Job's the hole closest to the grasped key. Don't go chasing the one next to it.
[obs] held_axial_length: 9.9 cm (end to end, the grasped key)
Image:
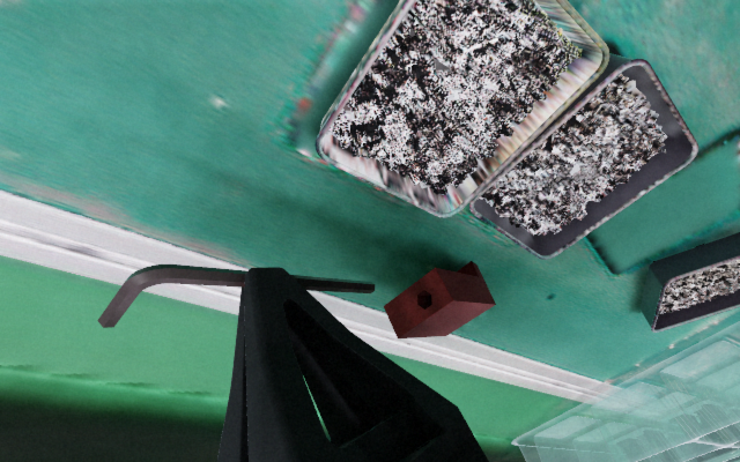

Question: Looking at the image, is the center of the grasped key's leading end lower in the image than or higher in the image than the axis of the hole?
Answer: higher

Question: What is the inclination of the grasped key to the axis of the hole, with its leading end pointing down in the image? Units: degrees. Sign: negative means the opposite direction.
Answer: -1

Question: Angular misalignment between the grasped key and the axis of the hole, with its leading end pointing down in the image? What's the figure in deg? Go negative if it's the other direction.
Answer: -1

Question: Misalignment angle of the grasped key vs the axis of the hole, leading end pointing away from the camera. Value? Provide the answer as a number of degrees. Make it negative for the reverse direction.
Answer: 0

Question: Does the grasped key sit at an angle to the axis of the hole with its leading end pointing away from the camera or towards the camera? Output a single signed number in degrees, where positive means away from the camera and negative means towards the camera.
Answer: 0

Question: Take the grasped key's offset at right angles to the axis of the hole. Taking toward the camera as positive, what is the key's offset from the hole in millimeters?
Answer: -9.0 mm

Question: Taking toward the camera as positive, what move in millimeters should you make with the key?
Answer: 9.0 mm

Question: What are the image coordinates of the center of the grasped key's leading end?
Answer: (371, 287)

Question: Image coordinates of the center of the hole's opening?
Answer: (424, 299)

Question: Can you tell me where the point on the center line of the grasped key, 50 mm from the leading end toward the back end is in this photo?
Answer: (283, 281)

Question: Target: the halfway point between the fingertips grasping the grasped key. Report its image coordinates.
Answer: (262, 275)

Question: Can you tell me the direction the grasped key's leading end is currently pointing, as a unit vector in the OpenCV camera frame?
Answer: [0.64, 0.16, 0.76]

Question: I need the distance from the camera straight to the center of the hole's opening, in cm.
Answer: 19.6 cm

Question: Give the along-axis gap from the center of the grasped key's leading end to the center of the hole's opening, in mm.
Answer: 32.5 mm

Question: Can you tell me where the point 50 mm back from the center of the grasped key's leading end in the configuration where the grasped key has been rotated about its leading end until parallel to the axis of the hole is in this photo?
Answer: (282, 278)

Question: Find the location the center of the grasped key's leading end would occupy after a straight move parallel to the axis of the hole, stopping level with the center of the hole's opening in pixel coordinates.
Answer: (410, 291)

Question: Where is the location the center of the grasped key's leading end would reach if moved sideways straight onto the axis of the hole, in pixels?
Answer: (385, 296)
